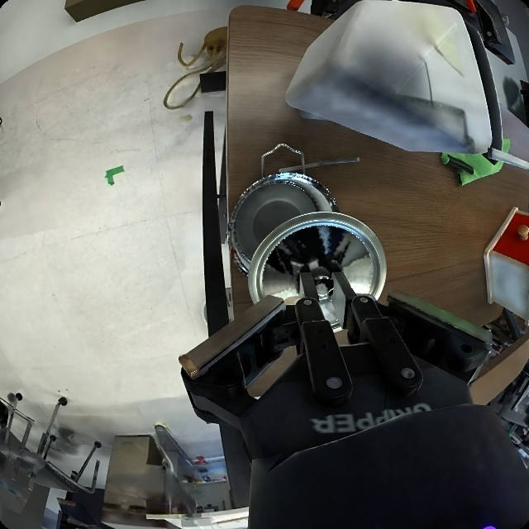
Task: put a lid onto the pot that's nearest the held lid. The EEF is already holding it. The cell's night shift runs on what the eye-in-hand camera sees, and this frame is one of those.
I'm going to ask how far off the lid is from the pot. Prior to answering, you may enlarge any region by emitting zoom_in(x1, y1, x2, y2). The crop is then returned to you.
zoom_in(150, 140, 410, 400)
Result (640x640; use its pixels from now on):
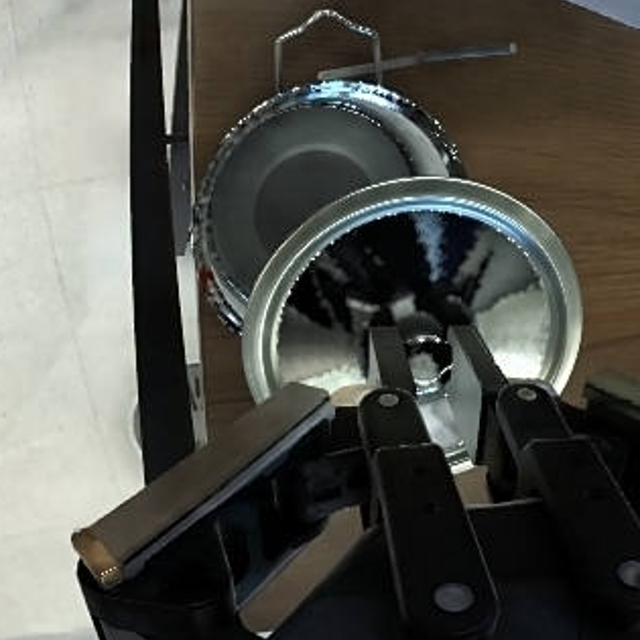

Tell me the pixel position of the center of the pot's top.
(341, 231)

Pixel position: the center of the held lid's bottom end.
(417, 345)

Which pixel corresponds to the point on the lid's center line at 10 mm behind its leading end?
(423, 363)

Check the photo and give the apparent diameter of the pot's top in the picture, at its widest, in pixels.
294 px

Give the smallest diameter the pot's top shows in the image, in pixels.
273 px

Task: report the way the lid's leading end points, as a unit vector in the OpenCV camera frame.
[0.02, -0.44, 0.90]

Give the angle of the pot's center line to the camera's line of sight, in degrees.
21.9°

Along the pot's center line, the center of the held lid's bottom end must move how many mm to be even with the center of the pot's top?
45 mm

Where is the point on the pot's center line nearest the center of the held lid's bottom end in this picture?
(392, 269)

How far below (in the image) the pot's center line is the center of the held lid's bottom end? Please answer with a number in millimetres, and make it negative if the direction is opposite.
+23

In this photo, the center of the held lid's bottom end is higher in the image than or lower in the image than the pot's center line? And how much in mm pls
lower, 23 mm

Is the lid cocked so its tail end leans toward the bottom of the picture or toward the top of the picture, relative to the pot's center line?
down

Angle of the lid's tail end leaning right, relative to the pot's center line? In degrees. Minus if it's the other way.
-13.5
